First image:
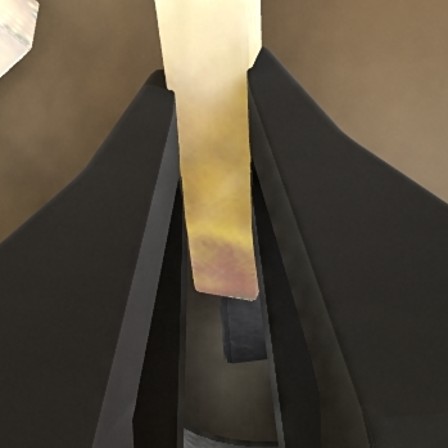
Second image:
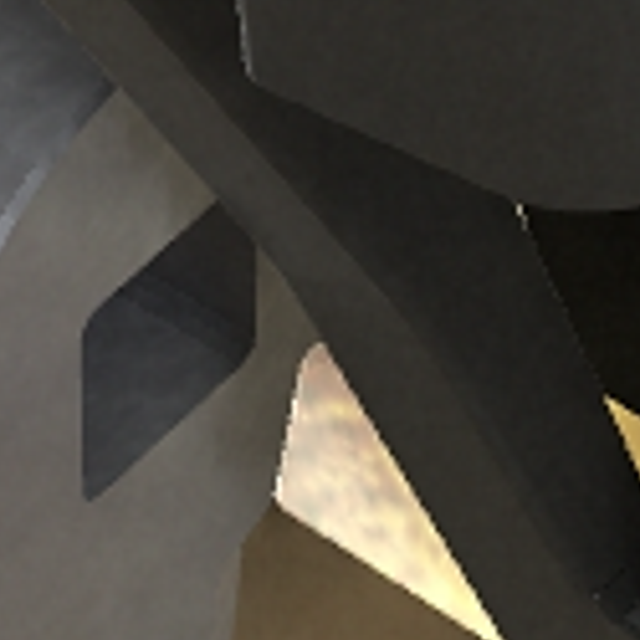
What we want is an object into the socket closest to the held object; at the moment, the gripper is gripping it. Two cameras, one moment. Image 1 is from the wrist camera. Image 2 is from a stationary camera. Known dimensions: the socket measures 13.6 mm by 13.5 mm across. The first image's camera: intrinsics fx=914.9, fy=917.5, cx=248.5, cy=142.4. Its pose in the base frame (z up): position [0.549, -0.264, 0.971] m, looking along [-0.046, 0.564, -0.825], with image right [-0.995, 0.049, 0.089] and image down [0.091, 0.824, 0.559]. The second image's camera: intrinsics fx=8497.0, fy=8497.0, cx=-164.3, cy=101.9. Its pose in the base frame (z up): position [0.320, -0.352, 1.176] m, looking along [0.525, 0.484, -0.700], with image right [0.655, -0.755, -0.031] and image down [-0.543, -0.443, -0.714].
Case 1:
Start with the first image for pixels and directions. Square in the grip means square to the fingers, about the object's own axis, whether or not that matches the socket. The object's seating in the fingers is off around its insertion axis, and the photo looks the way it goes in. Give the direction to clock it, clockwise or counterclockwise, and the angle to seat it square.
counterclockwise, 11°
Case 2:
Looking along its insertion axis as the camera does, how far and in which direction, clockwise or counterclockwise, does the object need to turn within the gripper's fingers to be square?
It needs to turn 11° counterclockwise in the fingers.
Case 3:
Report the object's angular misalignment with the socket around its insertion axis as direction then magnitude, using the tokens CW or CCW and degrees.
CW 13
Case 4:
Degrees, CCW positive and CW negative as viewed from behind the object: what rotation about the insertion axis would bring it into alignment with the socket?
13°
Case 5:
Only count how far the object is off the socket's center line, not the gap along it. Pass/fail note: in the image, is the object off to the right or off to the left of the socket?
Off to the left
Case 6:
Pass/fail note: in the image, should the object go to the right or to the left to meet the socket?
To the right
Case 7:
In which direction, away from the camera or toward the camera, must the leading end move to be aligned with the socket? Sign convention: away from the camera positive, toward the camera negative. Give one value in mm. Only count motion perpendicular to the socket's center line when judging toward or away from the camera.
-2.9
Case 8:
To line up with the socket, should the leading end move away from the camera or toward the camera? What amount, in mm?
Toward, 2.9 mm
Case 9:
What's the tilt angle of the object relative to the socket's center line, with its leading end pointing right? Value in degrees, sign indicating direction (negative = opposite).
0
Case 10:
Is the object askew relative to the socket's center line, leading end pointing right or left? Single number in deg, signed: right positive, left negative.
0
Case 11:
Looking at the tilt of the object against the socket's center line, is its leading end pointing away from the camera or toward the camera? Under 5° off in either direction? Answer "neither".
neither
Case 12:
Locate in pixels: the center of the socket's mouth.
[267, 324]
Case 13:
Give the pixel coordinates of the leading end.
[232, 278]
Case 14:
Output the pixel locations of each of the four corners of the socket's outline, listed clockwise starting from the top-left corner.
[218, 295], [307, 287], [321, 354], [224, 364]
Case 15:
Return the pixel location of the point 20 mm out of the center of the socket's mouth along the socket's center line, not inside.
[262, 215]
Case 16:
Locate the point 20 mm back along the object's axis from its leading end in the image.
[223, 162]
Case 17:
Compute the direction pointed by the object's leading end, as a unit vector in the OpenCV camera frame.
[0.04, 0.84, 0.55]
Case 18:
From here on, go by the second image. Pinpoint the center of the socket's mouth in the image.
[170, 337]
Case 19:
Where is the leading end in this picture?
[334, 392]
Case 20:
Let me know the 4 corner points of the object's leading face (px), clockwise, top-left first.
[297, 346], [404, 278], [370, 437], [264, 505]
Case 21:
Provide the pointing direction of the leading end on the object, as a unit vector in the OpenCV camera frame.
[-0.75, -0.46, 0.47]
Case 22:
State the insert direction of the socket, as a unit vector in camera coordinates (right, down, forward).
[-0.75, -0.44, 0.48]
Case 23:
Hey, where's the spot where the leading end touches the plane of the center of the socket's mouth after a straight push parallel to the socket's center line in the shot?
[228, 329]
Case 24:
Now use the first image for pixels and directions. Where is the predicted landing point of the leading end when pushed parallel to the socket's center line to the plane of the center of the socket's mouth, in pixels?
[235, 312]
